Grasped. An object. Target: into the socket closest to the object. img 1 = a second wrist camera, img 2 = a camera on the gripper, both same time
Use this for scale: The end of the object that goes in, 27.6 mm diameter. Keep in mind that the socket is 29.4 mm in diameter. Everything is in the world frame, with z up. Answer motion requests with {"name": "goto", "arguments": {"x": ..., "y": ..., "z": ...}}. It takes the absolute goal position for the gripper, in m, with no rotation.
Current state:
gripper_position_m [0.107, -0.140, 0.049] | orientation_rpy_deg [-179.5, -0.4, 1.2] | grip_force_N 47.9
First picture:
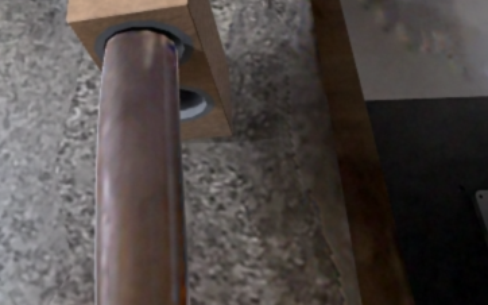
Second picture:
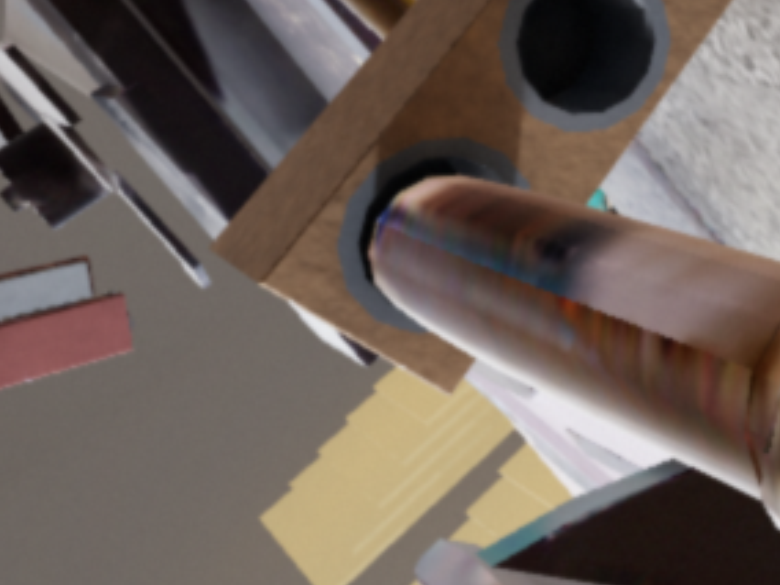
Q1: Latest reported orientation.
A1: [-179.5, -0.4, 1.2]
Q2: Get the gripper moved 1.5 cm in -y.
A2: {"name": "goto", "arguments": {"x": 0.107, "y": -0.155, "z": 0.049}}
